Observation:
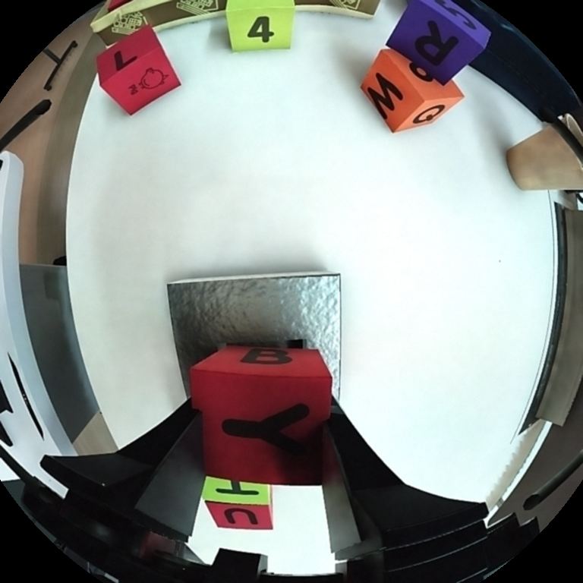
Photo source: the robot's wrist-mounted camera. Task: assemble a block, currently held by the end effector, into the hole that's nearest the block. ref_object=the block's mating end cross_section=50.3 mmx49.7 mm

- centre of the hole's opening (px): (264, 380)
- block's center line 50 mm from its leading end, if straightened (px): (271, 454)
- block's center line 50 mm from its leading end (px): (259, 436)
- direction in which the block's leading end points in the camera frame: [0.01, 0.05, 1.00]
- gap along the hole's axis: 0.95 cm
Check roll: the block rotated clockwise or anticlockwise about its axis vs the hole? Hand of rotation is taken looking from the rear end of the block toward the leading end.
clockwise
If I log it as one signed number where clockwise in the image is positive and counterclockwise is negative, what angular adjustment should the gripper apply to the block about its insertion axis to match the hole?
-5°
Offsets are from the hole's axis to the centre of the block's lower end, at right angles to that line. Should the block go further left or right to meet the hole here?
left
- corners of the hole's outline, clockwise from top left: (217, 343), (306, 338), (308, 411), (229, 414)
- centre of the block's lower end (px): (271, 390)
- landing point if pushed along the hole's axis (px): (271, 382)
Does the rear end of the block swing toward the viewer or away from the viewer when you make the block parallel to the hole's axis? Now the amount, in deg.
away, 10°
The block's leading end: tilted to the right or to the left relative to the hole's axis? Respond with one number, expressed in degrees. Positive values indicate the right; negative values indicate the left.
5
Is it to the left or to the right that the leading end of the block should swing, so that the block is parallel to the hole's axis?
left
